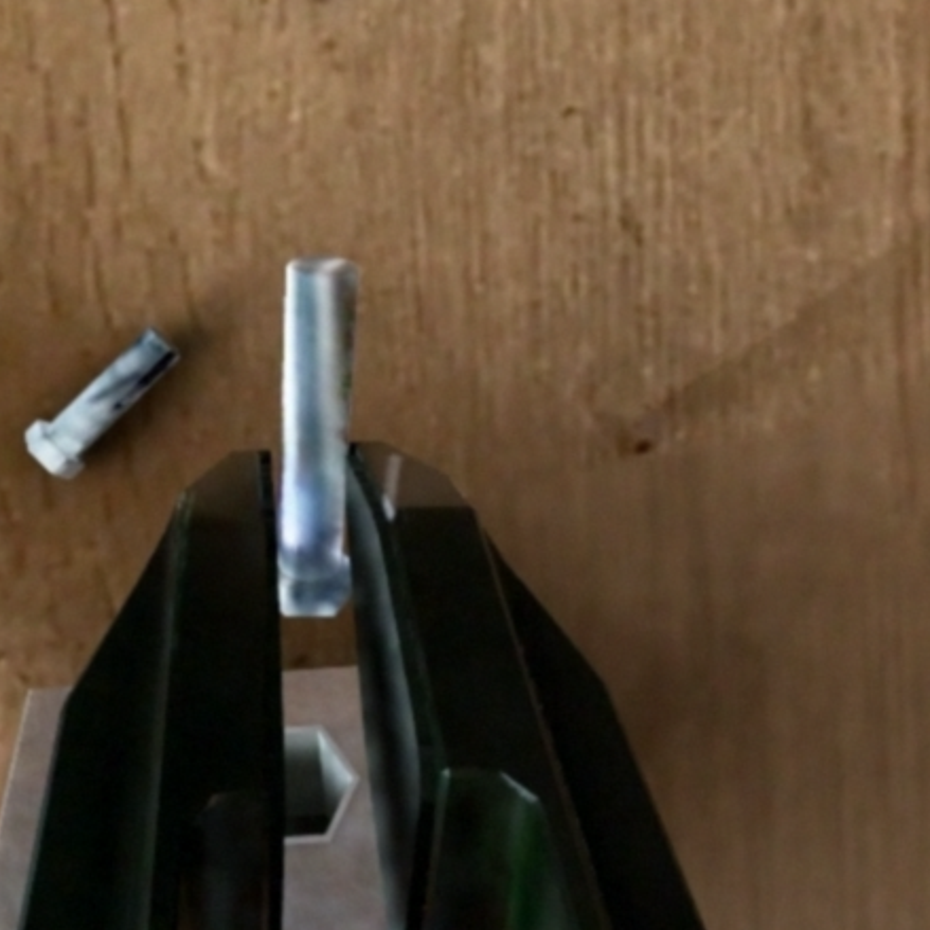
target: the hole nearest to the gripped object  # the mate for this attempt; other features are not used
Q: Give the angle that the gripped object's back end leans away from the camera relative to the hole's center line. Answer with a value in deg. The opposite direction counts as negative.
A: 12
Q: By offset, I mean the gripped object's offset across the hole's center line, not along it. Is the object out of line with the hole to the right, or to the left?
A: right
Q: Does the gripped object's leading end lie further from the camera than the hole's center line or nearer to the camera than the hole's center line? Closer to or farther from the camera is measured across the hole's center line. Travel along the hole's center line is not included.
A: further
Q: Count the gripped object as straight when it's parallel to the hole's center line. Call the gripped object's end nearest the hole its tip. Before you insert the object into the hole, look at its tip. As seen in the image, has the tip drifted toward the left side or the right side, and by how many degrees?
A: The left side, 7 degrees
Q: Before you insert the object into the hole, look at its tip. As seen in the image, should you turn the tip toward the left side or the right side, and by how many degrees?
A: The right side, 7 degrees
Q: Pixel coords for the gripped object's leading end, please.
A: (307, 592)
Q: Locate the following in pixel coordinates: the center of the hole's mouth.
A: (291, 782)
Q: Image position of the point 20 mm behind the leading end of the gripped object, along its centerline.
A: (315, 443)
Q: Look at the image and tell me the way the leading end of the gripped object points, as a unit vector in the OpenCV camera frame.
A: [-0.03, 0.92, 0.39]
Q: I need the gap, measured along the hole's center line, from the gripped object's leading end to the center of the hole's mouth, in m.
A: 0.0353
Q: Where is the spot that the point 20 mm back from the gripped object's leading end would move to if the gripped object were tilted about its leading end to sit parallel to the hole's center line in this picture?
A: (296, 465)
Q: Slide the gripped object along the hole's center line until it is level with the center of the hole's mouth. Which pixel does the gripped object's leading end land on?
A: (322, 761)
